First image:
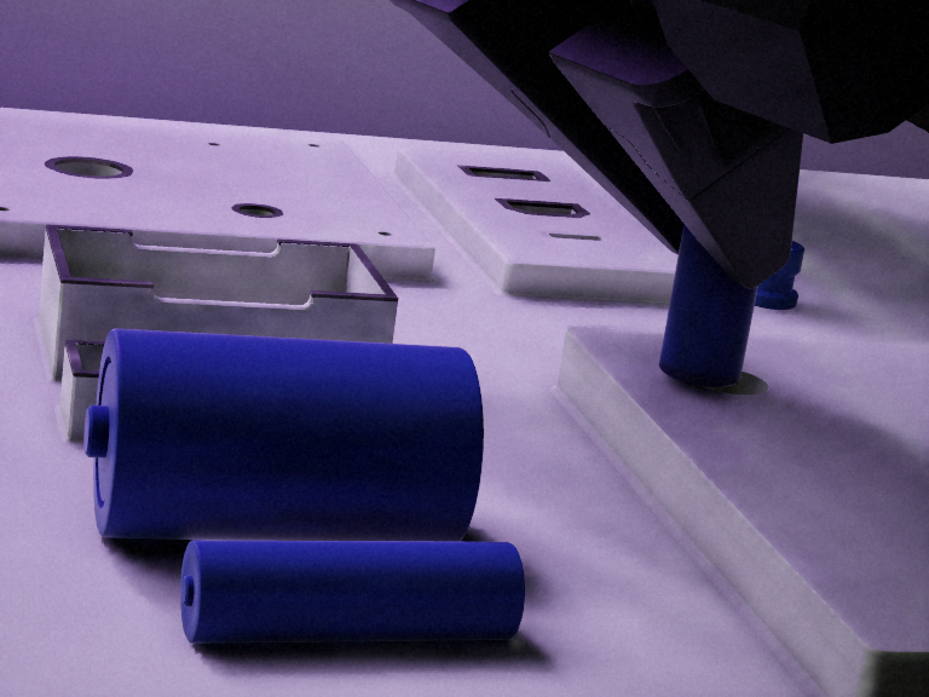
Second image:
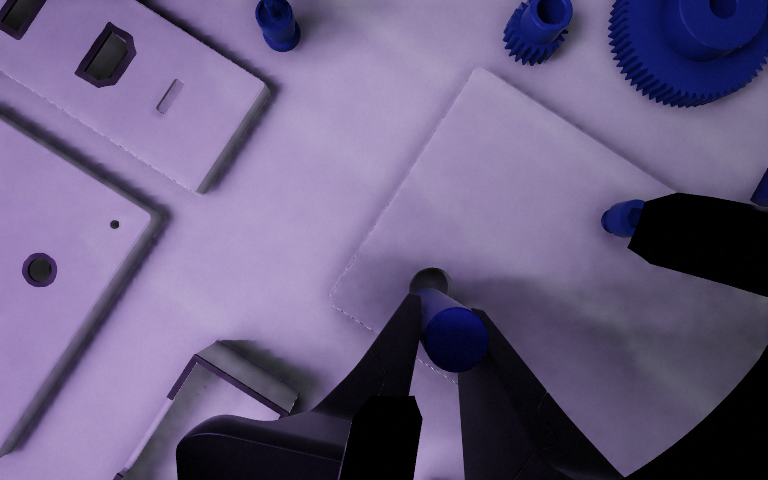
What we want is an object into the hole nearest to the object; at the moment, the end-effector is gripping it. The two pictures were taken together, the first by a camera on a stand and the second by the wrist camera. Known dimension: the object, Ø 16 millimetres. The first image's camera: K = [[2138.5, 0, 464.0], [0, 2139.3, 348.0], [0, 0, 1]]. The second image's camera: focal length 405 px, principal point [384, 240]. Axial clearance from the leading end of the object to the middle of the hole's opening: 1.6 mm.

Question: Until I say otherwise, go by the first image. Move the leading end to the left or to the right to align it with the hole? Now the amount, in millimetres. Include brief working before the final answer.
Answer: Leading end at [699, 373], hole at [726, 379]
Gap along the axis ≈ 1.6 mm
Pushed straight in, it lands at [697, 381]
Its miss has a component of 27.5 px to the left
Scale that way ≈ 5.14 px/mm
Offset = 27.5 / 5.14 = 5.4 mm
Answer: Right, 5.4 mm

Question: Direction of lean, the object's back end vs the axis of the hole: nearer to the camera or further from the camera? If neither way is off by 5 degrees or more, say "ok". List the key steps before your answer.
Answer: If it were straight, the object would be seen about 73° from end-on
It's seen about 73° from end-on
Its back end leans 73 - 73 = 0°
Answer: ok

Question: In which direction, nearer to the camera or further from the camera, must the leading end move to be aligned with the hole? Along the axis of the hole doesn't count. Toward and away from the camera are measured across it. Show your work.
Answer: Leading end at [699, 373], hole at [726, 379]
Gap along the axis ≈ 1.6 mm
Pushed straight in, it lands at [697, 381]
Its miss has a component of 6.8 px nearer to the camera
Scale that way ≈ 1.49 px/mm
Offset = 6.8 / 1.49 = 4.6 mm
Answer: Further
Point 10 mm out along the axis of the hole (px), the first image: [734, 331]
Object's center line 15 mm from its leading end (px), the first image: [712, 300]
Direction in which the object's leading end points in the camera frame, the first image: [-0.14, 0.94, 0.30]
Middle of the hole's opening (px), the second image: [432, 290]
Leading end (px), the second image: [427, 309]
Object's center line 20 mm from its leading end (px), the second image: [436, 319]
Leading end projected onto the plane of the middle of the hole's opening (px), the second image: [427, 308]
